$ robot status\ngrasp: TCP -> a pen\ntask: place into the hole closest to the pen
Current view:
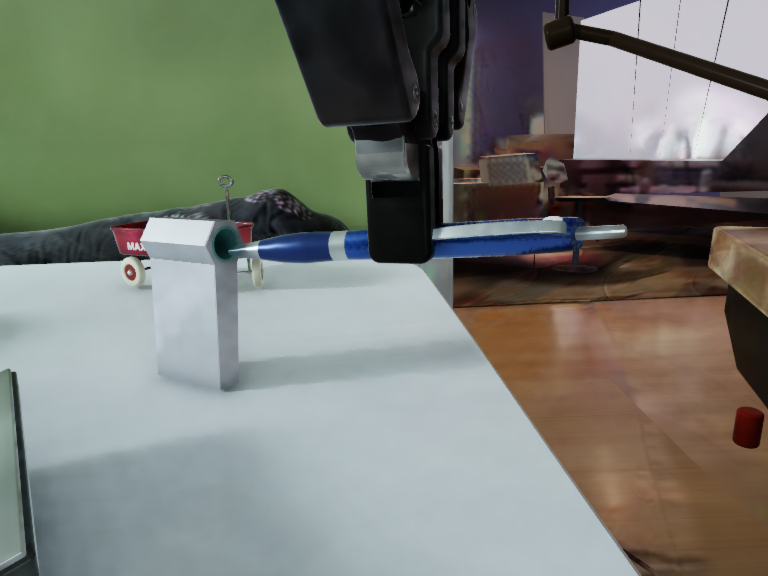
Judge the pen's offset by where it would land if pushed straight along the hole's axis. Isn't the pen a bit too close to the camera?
No

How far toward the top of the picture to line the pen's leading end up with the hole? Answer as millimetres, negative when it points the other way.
2.7

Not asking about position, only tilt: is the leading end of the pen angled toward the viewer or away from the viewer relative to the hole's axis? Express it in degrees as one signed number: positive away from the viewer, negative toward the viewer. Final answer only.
-7

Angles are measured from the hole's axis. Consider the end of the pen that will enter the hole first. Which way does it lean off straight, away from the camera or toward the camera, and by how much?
Toward the camera, 7°

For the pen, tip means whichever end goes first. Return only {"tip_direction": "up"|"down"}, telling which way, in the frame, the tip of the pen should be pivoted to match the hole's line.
{"tip_direction": "up"}

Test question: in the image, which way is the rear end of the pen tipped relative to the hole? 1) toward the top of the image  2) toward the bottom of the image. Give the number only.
1
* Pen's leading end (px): (230, 251)
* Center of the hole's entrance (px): (225, 244)
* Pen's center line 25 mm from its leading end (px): (286, 248)
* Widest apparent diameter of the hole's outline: 31 px
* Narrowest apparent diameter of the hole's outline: 23 px
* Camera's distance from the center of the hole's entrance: 21.8 cm

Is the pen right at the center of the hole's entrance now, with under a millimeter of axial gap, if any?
Yes
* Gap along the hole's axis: 0.5 mm
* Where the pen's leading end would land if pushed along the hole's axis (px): (229, 251)
